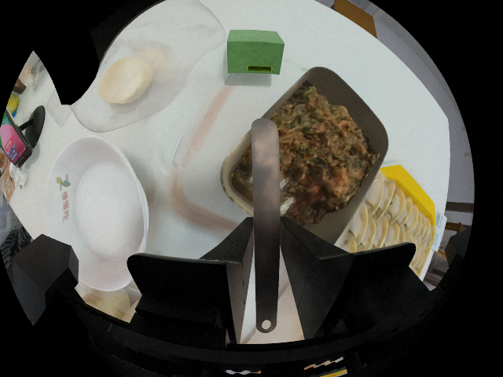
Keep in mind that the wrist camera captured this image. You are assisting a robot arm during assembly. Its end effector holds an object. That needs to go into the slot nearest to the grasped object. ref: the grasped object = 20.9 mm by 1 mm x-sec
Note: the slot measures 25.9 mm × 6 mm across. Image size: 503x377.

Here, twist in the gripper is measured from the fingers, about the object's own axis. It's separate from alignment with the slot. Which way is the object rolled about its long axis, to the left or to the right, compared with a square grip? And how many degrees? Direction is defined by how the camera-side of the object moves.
right, 9 degrees

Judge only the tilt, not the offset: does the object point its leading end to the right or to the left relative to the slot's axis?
right

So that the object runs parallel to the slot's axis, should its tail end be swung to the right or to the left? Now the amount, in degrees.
right, 4 degrees

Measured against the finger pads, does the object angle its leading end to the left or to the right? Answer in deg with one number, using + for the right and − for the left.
1

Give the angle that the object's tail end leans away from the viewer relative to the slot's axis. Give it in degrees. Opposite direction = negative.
6

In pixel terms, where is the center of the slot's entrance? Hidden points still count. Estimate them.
(259, 68)

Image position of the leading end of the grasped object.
(264, 118)

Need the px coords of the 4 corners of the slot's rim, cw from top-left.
(248, 66), (271, 67), (270, 71), (247, 70)

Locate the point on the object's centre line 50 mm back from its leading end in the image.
(266, 176)

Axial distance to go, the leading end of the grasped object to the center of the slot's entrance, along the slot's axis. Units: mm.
Hard to tell from this far: probably 69 to 92 mm. A closer look would help.

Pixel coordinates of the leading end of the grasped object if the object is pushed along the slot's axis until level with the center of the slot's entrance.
(257, 71)
